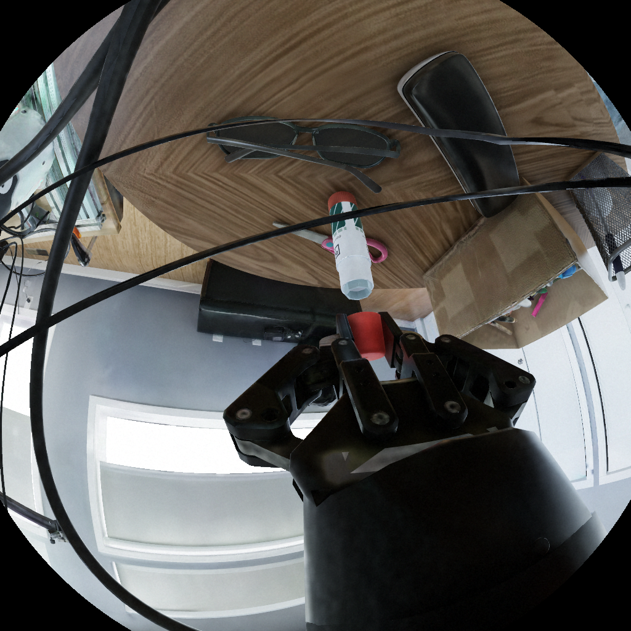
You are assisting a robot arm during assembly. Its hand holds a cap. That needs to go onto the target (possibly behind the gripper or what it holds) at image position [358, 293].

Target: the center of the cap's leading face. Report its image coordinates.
(362, 319)
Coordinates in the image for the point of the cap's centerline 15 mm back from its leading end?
(364, 340)
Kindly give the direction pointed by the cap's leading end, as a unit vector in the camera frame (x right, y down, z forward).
[-0.05, -0.91, 0.41]
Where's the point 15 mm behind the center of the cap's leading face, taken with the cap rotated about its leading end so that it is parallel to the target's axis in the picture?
(364, 340)
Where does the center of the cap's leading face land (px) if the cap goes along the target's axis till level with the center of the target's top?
(358, 296)
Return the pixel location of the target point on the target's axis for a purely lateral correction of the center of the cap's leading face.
(362, 317)
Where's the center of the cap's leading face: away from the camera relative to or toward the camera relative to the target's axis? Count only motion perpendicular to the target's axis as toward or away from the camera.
Away
